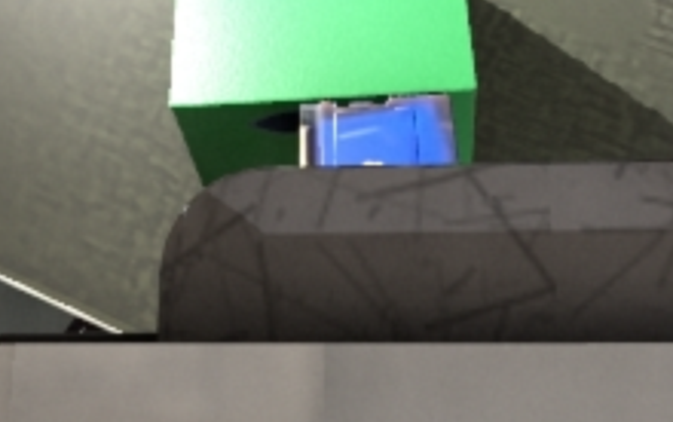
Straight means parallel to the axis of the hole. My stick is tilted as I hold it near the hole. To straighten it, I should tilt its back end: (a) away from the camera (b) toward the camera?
a
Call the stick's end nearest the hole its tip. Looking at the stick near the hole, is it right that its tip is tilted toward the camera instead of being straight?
No
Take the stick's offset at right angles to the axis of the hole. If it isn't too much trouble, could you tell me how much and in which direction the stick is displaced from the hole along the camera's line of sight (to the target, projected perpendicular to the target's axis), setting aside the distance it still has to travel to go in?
13.0 mm toward the camera
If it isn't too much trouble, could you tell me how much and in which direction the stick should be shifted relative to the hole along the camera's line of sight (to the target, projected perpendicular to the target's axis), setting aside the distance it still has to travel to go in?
13.0 mm away from the camera
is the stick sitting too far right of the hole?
yes
